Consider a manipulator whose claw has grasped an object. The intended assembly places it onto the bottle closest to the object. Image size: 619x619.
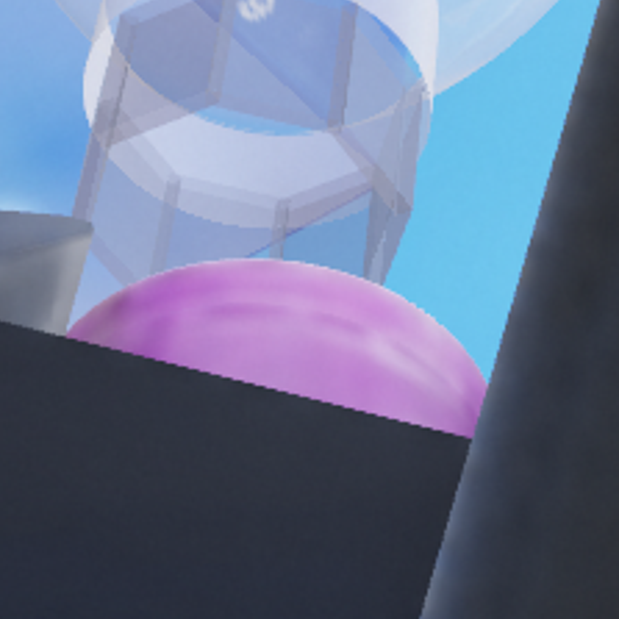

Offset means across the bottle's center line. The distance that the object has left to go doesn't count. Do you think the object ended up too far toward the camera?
Yes
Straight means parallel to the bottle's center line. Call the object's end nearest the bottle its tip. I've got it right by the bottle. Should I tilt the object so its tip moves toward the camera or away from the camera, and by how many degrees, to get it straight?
Tip toward the camera, 5°
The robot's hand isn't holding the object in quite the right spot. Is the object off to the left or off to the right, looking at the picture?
It's off to the right.
